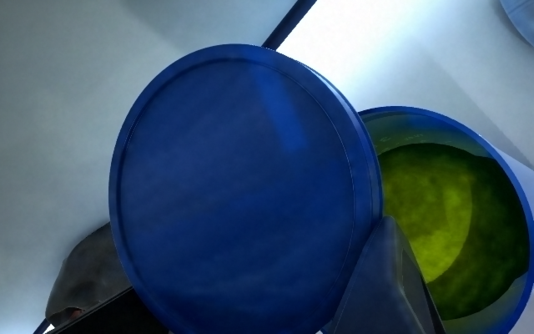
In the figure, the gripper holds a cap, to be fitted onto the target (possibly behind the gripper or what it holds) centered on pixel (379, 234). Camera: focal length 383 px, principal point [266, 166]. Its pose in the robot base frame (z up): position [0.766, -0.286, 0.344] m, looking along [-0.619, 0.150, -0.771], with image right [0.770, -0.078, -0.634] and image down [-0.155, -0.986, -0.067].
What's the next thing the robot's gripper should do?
Tilt the cap's tail end 5° up in the image and 11° away from the camera, pivoting on its leading end. Shift the cap 12.8 mm down in the image and 26.5 mm toward the camera. Then slide it straight on.
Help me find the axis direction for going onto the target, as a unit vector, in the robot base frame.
[0.00, 0.00, -1.00]
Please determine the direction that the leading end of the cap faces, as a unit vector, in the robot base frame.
[-0.20, 0.10, -0.98]
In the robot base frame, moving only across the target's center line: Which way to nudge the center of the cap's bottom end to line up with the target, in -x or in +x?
+x
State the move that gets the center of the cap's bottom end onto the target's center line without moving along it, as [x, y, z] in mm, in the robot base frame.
[26.2, -13.5, 0.0]
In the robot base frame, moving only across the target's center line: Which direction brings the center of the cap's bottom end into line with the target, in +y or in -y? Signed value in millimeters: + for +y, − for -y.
-13.5
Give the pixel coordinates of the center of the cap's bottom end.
[236, 196]
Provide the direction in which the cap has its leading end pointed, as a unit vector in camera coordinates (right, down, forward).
[0.46, 0.00, 0.89]
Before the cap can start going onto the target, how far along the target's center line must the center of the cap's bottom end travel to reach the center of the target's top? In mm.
31.3 mm
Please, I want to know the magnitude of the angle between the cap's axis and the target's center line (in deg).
13°
